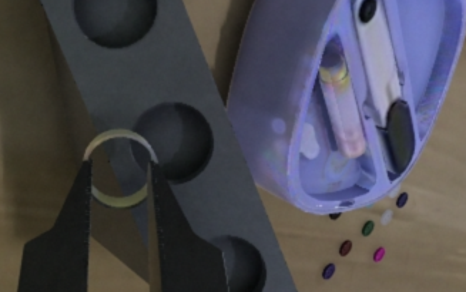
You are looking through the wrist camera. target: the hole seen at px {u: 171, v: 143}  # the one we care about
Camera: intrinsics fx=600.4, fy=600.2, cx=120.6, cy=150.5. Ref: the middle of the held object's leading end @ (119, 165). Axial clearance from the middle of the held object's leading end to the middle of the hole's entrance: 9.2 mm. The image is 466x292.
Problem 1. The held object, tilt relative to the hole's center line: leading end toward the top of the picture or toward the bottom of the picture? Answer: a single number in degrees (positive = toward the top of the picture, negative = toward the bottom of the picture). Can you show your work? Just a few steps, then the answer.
Leading end at (119, 165)
10 mm back along its center line: (120, 171)
If it were straight, that would be at (117, 172)
The difference has a component of 0.4 px toward the top of the picture
At about 3.88 px/mm, that's 0.4 / 3.88 = 0.1 mm
Its tail end leans asin(0.1 / 10) = 1° that way, so its leading end points toward the bottom of the picture
=> -1
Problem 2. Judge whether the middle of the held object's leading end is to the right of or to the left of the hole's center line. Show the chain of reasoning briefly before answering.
Leading end at (119, 165), hole at (171, 143)
Gap along the axis ≈ 9.2 mm
Pushed straight in, it lands at (120, 159)
Its miss has a component of 50.9 px to the left
Scale that way ≈ 3.53 px/mm
Offset = 50.9 / 3.53 = 14.4 mm
=> Left
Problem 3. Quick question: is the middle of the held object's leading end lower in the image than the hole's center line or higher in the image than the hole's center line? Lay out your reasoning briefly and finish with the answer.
Leading end at (119, 165), hole at (171, 143)
Gap along the axis ≈ 9.2 mm
Pushed straight in, it lands at (120, 159)
Its miss has a component of 15.8 px toward the bottom of the picture
Scale that way ≈ 3.48 px/mm
Offset = 15.8 / 3.48 = 4.5 mm
=> Lower
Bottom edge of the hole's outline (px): (170, 185)
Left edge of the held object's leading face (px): (82, 165)
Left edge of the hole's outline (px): (129, 143)
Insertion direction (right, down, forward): [0.04, -0.15, 0.99]
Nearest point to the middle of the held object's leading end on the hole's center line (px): (172, 148)
